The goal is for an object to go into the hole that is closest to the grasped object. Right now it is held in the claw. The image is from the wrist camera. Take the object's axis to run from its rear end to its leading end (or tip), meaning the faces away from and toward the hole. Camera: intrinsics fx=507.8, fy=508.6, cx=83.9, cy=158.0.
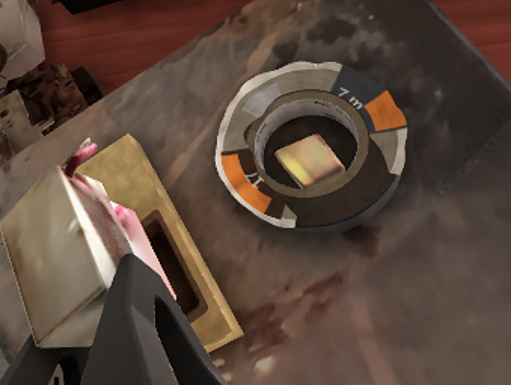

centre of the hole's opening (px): (154, 276)
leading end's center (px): (133, 270)
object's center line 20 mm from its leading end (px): (101, 266)
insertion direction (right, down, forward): [0.48, 0.31, 0.82]
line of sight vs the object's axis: 31°
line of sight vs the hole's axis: 22°
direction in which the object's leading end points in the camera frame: [0.59, 0.24, 0.77]
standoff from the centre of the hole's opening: 18.7 mm
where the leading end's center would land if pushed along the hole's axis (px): (153, 277)
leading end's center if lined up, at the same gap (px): (134, 270)
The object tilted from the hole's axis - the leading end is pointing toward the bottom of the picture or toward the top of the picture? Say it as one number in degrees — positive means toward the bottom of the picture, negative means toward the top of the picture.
-5
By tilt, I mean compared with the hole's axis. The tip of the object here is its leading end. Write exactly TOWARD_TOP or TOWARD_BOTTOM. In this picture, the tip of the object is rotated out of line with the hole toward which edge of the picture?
TOWARD_TOP
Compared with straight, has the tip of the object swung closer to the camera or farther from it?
closer
